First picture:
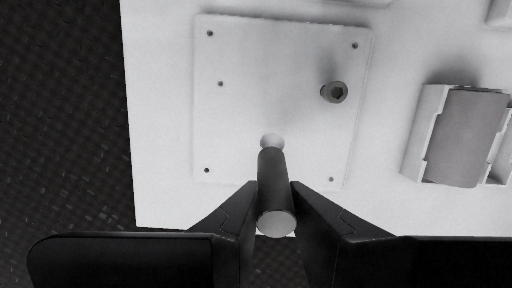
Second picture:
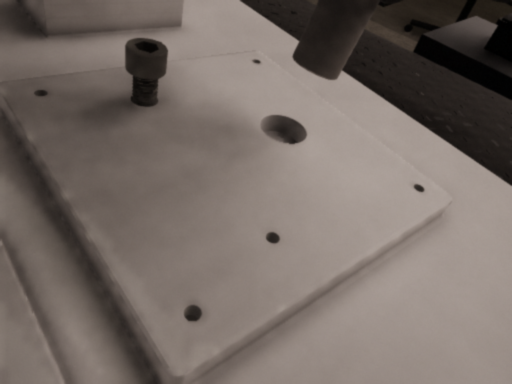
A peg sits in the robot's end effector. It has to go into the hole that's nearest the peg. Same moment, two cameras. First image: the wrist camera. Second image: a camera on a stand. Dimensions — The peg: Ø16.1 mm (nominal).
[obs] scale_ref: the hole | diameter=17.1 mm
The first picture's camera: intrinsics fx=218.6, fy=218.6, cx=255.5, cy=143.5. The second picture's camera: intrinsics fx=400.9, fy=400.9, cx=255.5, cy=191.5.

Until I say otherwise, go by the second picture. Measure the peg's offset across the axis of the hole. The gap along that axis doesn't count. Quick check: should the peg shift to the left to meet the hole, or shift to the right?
It should shift to the left.
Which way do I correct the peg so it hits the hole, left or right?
left
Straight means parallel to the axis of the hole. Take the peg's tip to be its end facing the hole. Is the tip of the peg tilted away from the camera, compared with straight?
No
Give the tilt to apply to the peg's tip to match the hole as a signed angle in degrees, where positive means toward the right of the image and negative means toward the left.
+8°
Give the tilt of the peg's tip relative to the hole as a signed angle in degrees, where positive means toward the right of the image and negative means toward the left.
-8°
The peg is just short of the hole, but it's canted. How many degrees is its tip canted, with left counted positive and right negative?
+8°
